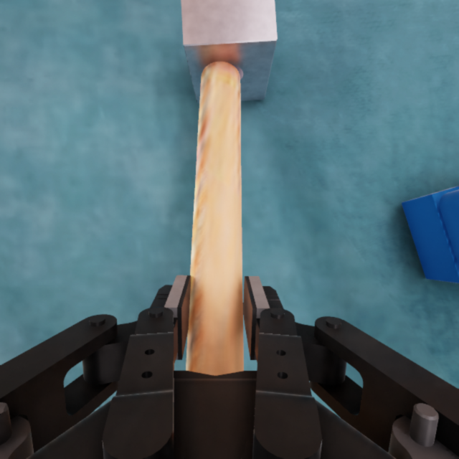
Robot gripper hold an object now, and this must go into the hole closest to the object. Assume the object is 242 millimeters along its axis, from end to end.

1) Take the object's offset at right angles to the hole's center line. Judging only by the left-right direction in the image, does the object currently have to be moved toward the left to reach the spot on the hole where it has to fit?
No
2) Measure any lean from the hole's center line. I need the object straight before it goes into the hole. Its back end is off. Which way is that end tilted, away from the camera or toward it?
Toward the camera.
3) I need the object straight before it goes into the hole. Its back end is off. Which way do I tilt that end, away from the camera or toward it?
Away from the camera.
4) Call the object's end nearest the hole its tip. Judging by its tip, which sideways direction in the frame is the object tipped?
Right
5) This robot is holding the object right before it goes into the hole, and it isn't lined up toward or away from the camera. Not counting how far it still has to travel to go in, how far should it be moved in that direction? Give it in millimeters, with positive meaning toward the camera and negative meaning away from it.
-5.7 mm
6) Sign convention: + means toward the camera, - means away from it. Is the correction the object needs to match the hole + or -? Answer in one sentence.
The correction is -.
